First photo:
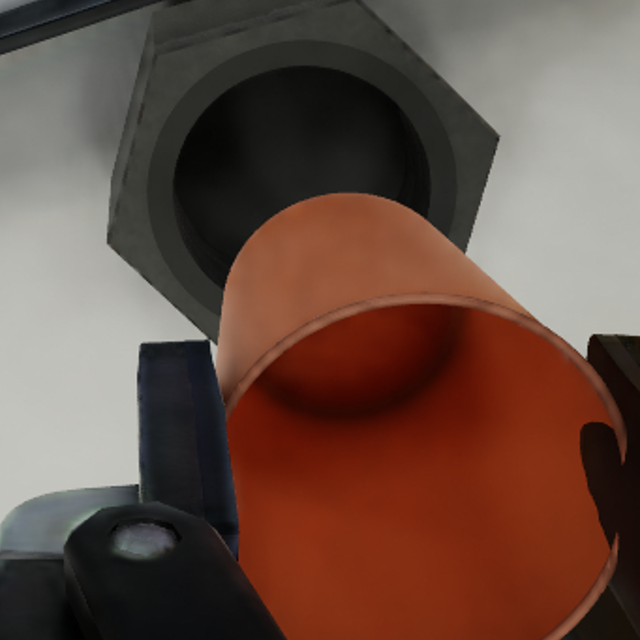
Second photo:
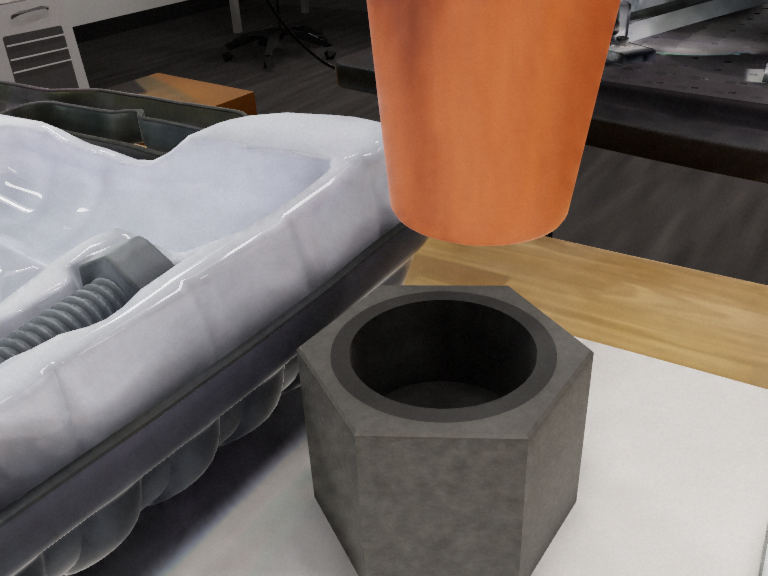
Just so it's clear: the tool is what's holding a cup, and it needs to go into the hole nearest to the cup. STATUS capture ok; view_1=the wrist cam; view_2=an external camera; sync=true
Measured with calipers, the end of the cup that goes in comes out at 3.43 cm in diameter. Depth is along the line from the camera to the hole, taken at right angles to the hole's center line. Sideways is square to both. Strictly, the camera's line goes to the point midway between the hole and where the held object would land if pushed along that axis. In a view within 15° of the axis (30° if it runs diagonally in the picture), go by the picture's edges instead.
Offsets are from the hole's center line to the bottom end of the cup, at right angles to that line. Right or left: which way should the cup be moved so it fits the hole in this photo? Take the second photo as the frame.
left

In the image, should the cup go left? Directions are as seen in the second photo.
Yes

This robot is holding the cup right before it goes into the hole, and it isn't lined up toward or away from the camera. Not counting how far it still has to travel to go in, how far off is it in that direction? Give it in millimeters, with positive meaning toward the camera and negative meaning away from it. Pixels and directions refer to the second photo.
+3 mm

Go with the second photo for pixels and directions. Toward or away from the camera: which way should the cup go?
Away from the camera

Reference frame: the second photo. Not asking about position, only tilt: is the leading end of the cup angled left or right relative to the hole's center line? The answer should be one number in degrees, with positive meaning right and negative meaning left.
-2

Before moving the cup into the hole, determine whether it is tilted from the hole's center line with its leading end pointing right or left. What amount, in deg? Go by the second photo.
2 deg left
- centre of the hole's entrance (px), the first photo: (301, 191)
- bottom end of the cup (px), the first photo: (342, 305)
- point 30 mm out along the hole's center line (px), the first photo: (324, 251)
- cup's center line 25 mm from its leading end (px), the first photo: (374, 385)
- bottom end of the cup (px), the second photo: (477, 208)
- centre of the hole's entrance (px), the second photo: (442, 348)
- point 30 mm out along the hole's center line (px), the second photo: (441, 207)
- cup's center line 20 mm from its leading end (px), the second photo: (485, 91)
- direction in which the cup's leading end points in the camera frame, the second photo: [0.00, 0.86, 0.51]
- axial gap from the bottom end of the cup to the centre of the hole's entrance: 31 mm
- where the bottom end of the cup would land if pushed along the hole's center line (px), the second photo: (474, 358)
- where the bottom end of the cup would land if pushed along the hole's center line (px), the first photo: (316, 236)
